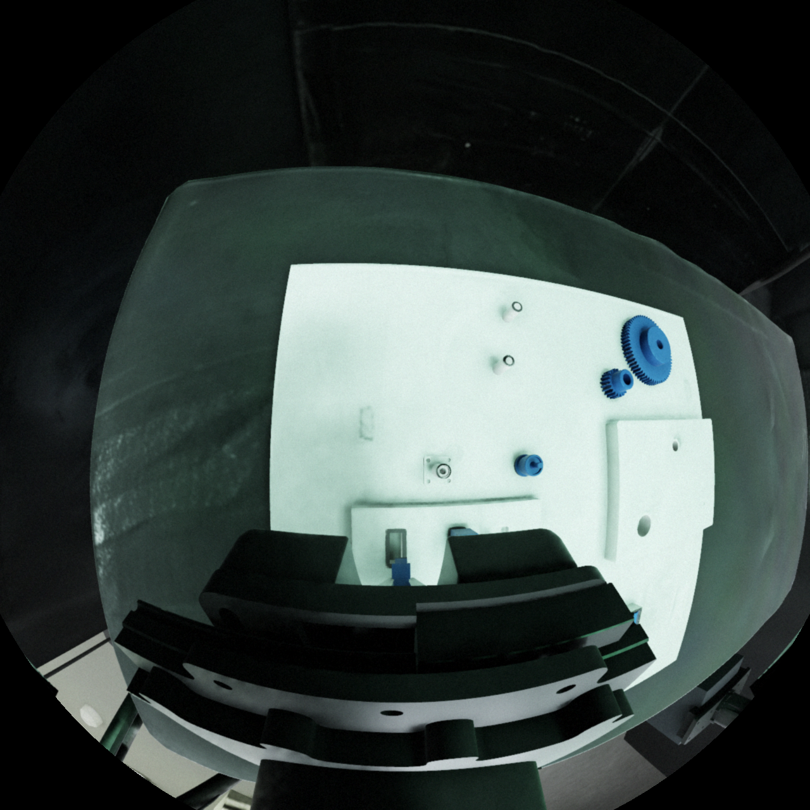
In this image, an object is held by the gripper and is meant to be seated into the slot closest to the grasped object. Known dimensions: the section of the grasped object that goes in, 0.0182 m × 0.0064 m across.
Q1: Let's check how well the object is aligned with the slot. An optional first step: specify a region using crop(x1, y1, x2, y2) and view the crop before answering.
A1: crop(330, 520, 440, 630)
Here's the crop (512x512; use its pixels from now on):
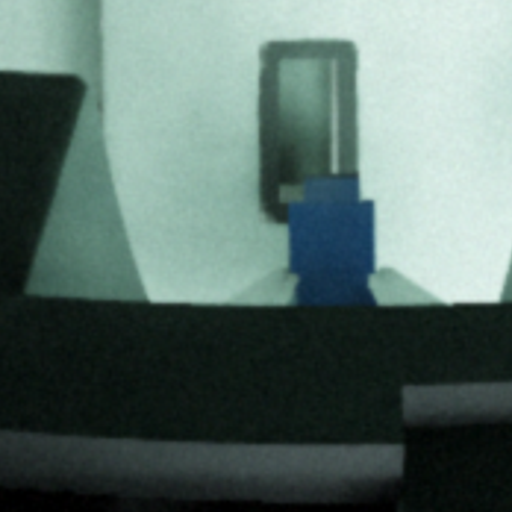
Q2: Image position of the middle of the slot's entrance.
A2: (308, 133)
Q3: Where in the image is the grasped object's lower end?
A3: (333, 240)
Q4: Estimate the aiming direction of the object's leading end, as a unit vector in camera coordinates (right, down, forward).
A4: [-0.01, 0.04, 1.00]
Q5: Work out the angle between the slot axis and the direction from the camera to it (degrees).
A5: 16
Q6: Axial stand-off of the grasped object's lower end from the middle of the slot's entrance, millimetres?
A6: 8.2 mm
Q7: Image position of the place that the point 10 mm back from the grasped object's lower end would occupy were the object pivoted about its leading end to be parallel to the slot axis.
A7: (341, 269)
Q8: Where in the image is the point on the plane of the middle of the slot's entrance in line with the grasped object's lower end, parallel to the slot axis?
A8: (327, 218)
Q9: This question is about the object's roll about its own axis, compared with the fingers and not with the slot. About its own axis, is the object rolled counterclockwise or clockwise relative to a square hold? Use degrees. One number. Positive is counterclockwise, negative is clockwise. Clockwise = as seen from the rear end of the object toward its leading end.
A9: 1
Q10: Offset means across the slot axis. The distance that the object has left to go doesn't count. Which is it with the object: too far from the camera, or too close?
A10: Too far from the camera, 11.7 mm.
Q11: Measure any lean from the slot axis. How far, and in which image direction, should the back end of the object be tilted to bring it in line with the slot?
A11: 7° to the right
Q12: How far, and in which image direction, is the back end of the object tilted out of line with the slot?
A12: 7° to the left
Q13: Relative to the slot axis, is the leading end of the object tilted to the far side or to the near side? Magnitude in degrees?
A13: 7° to the near side
